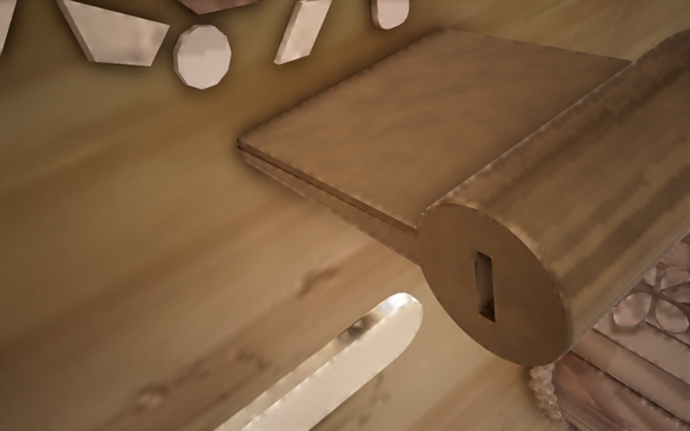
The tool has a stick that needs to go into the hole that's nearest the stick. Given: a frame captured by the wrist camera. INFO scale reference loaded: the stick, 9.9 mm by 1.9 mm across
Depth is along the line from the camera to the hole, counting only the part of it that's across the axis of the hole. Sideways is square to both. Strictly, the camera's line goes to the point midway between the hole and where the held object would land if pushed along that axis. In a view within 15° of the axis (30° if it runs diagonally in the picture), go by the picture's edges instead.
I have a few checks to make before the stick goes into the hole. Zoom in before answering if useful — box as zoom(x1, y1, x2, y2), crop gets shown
zoom(240, 111, 560, 431)
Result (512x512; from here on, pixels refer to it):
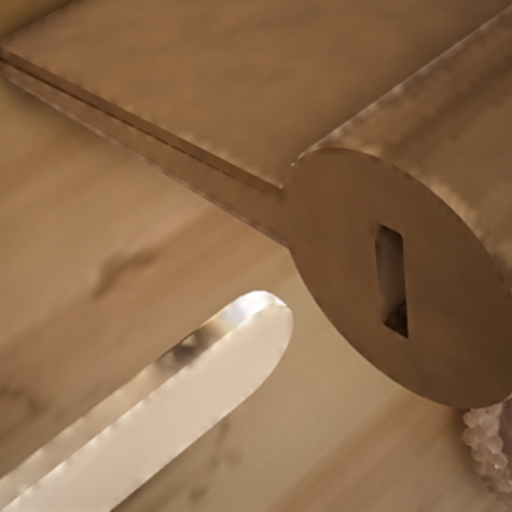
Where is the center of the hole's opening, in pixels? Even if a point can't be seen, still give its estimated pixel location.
[391, 281]
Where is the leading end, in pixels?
[285, 315]
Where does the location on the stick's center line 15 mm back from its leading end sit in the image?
[129, 438]
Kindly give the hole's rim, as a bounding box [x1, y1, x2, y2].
[372, 219, 408, 339]
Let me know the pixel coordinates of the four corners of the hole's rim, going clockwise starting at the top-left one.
[372, 219], [402, 234], [408, 339], [381, 323]
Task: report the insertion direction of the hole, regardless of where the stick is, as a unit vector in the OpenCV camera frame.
[0.75, -0.49, 0.44]
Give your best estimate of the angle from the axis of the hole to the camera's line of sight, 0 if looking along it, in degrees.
57.7°
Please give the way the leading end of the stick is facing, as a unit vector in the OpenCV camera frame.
[0.75, -0.50, 0.43]
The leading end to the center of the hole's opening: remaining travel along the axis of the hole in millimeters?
7 mm
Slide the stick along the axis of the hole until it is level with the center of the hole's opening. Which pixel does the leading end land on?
[351, 262]
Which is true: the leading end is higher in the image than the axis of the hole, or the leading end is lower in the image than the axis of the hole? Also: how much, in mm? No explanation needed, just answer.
Higher, 3 mm
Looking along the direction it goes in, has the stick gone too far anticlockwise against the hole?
No
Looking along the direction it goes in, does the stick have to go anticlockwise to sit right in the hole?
Yes
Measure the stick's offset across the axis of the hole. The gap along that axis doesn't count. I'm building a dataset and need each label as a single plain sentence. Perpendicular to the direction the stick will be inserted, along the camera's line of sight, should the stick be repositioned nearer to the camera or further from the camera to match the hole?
It should be repositioned nearer to the camera.
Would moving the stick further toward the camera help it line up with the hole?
Yes
